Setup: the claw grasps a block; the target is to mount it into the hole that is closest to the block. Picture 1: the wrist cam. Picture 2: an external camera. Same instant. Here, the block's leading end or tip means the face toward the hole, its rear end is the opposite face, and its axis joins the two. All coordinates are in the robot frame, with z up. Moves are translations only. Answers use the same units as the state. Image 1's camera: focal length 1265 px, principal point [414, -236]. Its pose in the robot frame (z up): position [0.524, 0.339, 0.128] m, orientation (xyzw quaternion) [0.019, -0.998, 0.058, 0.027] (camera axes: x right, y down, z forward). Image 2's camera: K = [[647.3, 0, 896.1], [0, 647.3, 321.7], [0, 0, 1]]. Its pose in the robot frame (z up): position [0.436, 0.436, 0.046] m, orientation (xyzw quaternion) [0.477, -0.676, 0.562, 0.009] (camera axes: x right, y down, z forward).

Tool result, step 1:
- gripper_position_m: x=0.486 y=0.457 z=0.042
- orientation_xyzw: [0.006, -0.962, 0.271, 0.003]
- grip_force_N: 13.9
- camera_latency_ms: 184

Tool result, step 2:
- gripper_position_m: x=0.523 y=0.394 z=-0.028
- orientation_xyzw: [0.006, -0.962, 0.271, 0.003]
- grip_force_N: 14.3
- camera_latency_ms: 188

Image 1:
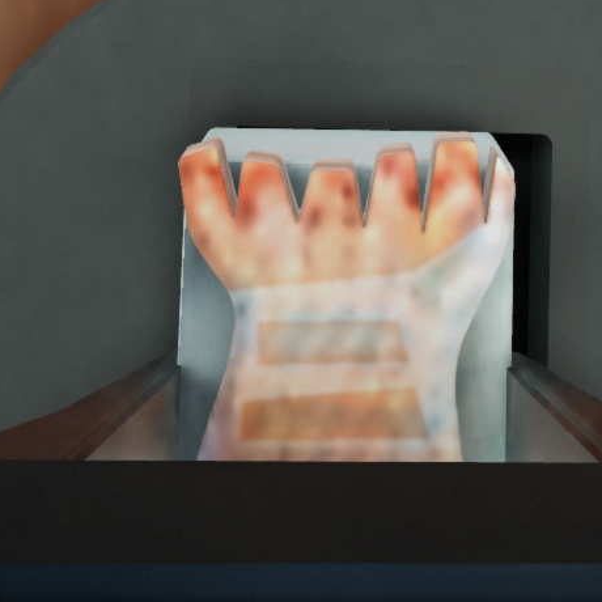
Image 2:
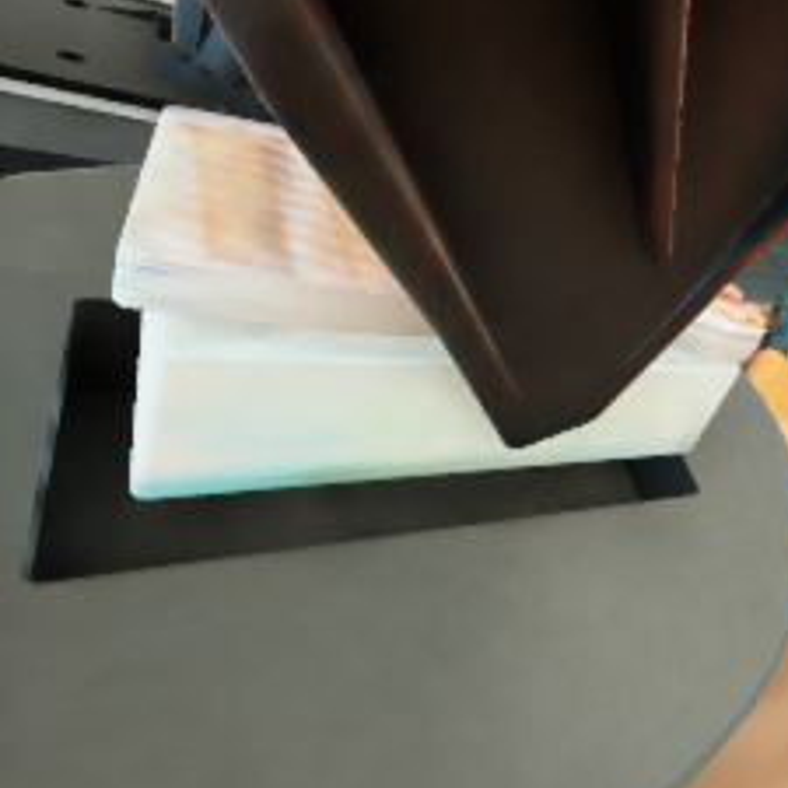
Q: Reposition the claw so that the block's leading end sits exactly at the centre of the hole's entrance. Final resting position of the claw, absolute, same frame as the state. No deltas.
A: x=0.518 y=0.397 z=-0.029
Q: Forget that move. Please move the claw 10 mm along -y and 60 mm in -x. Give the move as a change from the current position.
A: x=-0.060 y=-0.010 z=0.000
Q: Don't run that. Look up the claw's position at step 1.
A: x=0.486 y=0.457 z=0.042
